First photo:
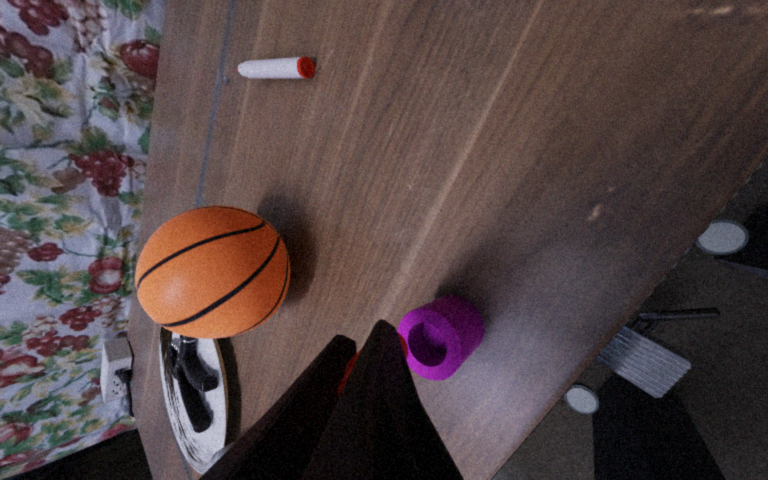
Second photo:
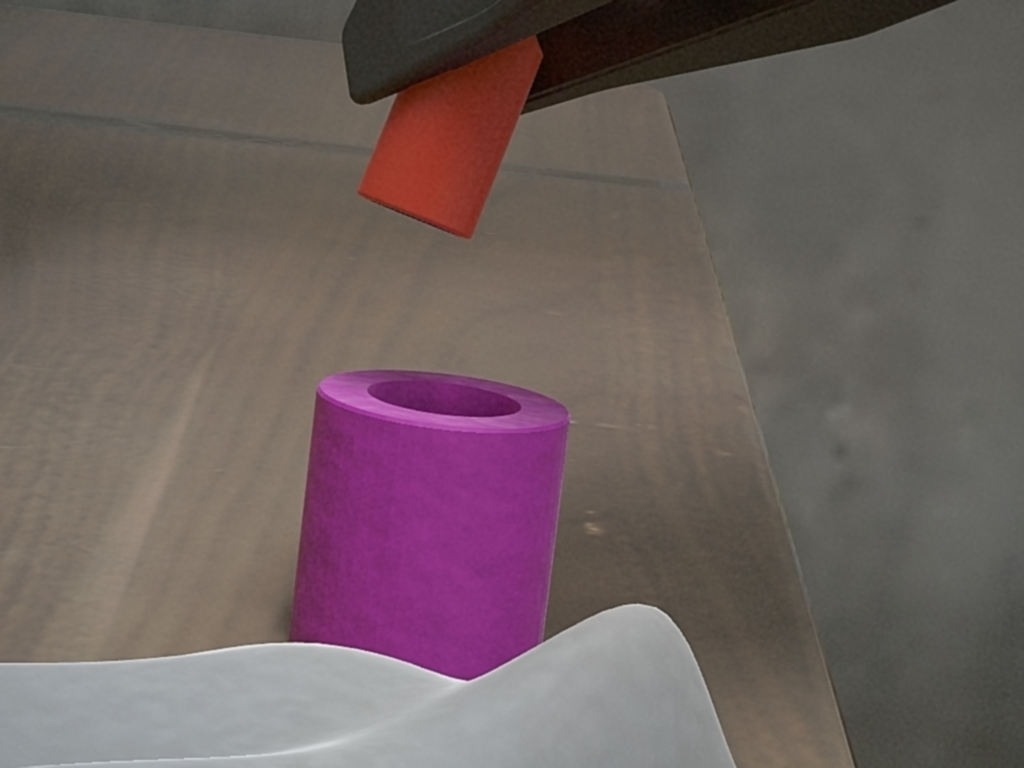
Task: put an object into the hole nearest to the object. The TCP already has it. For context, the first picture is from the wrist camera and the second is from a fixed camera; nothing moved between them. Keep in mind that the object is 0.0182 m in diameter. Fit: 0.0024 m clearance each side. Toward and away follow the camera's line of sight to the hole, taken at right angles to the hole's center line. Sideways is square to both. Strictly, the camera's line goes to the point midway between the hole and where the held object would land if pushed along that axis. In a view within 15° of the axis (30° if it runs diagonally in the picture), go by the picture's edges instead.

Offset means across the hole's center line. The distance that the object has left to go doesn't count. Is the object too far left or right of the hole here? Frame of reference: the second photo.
left
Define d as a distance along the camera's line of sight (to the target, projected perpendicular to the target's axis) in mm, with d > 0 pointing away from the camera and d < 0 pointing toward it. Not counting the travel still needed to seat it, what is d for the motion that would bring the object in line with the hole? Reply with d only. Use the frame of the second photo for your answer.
-2.2
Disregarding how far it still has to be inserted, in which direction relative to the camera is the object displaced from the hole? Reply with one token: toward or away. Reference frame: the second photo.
away
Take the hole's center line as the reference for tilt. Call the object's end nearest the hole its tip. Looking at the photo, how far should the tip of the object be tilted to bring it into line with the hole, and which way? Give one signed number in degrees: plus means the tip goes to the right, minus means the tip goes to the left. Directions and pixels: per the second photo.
15°
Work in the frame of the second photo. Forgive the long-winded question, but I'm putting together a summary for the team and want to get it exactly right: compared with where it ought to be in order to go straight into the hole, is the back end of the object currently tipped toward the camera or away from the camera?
Away
